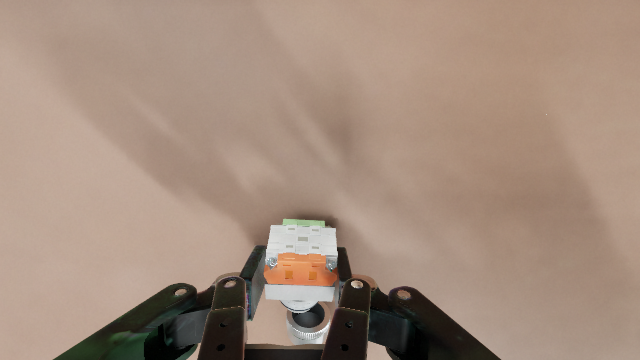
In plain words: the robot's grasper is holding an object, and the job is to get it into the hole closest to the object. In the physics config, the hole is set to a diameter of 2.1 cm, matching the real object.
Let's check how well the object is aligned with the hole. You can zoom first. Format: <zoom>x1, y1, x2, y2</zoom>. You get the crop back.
<zoom>180, 170, 370, 360</zoom>
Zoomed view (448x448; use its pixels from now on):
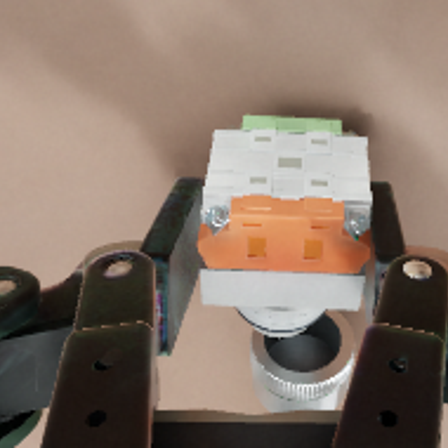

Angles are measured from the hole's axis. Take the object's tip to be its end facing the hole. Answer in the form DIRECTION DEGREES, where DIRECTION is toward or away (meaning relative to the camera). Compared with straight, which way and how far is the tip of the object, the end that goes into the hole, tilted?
away 15

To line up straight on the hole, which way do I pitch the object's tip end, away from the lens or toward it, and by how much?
Toward the lens, 15°

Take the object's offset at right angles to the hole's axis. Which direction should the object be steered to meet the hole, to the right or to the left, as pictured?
It should be steered to the right.

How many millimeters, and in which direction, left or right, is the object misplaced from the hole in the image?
6 mm, left

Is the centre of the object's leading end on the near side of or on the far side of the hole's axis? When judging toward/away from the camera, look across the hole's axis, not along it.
far side

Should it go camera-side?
Yes.

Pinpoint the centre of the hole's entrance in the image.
(302, 338)

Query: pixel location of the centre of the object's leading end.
(281, 299)

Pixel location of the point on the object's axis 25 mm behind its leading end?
(284, 244)

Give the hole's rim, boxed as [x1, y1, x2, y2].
[263, 307, 341, 372]

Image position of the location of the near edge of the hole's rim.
(301, 372)

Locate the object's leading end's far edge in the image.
(283, 264)

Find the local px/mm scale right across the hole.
3.7

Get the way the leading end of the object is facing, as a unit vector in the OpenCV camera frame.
[-0.08, 0.81, 0.59]

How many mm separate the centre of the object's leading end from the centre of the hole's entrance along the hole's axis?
11 mm

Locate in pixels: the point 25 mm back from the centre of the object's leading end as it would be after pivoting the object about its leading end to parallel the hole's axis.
(284, 224)

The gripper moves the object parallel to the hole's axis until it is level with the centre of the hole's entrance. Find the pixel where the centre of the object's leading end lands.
(279, 331)

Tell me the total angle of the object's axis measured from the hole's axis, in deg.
15
